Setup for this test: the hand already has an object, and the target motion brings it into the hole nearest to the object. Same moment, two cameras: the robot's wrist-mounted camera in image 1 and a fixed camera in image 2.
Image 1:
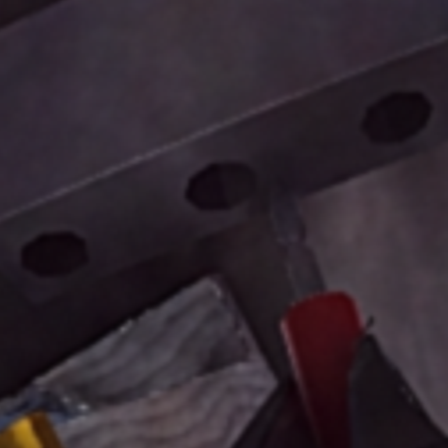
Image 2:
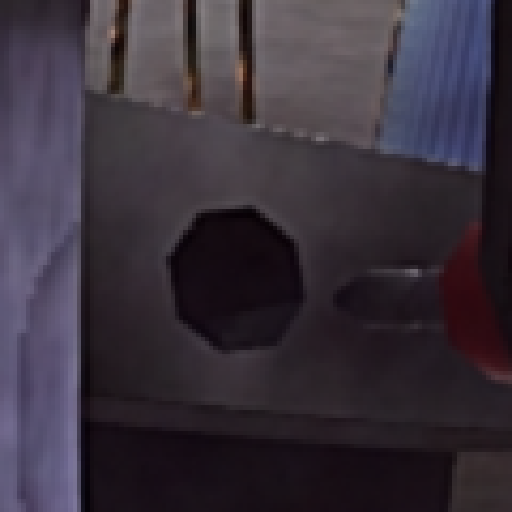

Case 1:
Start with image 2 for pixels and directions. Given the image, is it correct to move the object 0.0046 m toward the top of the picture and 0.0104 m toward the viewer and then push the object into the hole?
No. Tilt the object's rear end 5.0 degrees toward the top of the picture and 2.8 degrees away from the viewer, pivoting on its leading end. Then make that move, and guide it straight in.
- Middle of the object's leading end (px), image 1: [275, 178]
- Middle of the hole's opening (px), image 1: [221, 186]
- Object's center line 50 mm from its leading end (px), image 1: [343, 392]
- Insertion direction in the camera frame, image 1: [-0.25, -0.80, 0.55]
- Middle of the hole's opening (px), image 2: [238, 279]
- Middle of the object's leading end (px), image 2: [343, 299]
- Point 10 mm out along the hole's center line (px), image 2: [279, 269]
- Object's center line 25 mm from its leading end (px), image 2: [465, 298]
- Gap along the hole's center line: 0.0026 m
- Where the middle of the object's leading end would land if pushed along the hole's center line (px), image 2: [332, 302]
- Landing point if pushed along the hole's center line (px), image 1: [272, 169]
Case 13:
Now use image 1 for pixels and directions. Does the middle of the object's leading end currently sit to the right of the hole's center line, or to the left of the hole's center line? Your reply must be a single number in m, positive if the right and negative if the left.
0.0114
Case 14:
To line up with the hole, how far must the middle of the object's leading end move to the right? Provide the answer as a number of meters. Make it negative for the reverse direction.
-0.0114
